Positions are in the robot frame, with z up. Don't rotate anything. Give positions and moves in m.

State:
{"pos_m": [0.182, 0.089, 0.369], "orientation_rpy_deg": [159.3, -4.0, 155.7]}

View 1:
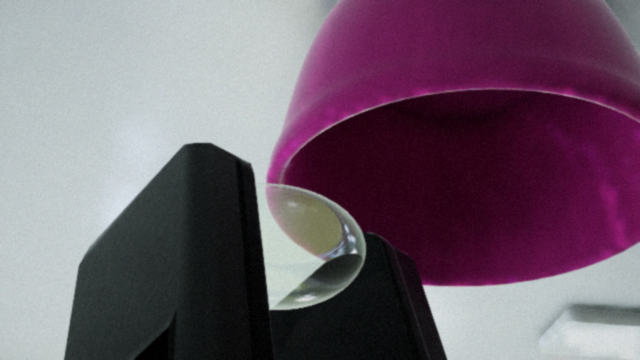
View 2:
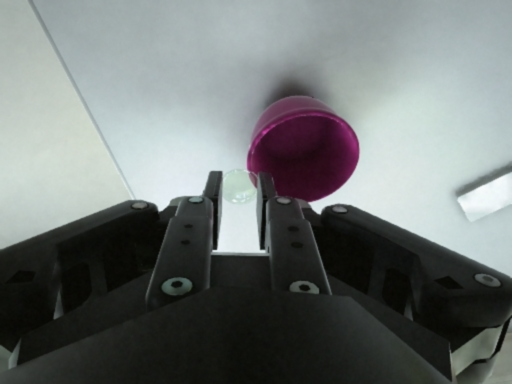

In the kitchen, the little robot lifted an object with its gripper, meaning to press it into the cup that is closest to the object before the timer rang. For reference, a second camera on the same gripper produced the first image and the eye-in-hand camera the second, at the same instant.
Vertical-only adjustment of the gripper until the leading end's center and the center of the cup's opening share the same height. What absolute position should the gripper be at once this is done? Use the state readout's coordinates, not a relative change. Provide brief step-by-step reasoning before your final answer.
Now at [0.182, 0.089, 0.369]
Move by [0.000, 0.000, -0.016]
x: 0.182 + 0.000 = 0.182
y: 0.089 + 0.000 = 0.089
z: 0.369 - 0.016 = 0.353
Answer: [0.182, 0.089, 0.353]

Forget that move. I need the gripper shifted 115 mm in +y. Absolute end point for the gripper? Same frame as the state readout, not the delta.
[0.182, 0.204, 0.369]
